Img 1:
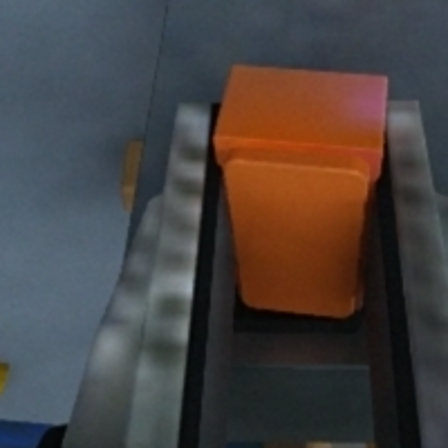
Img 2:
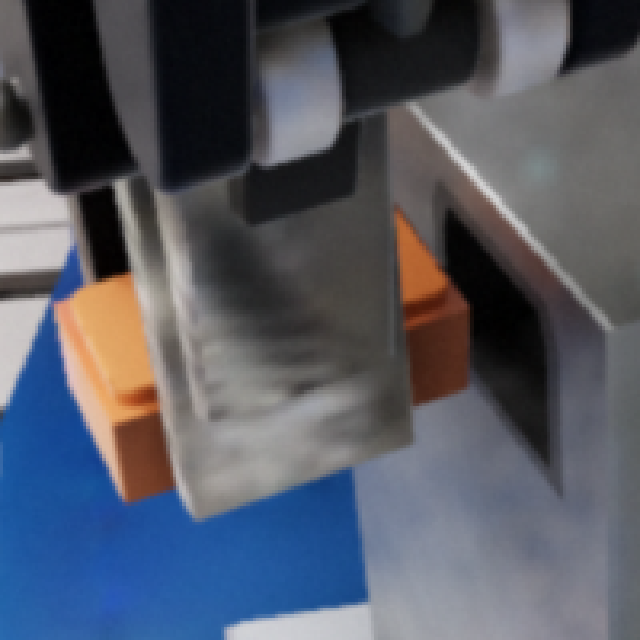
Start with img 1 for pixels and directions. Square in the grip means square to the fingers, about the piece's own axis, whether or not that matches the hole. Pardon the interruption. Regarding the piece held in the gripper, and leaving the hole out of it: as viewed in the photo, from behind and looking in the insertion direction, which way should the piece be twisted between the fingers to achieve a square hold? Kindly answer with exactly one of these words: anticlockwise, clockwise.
anticlockwise
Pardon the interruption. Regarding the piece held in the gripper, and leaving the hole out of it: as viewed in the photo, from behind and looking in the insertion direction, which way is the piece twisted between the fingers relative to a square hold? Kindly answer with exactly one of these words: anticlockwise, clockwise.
clockwise
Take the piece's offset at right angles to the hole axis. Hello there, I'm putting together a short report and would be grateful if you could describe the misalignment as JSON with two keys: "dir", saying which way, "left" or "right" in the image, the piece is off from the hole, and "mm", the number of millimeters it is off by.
{"dir": "right", "mm": 3.8}
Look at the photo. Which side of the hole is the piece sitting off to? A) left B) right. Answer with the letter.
B
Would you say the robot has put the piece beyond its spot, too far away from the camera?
No
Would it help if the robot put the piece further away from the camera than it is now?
Yes
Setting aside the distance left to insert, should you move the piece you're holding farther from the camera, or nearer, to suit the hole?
Farther
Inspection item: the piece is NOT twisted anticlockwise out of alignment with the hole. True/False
True
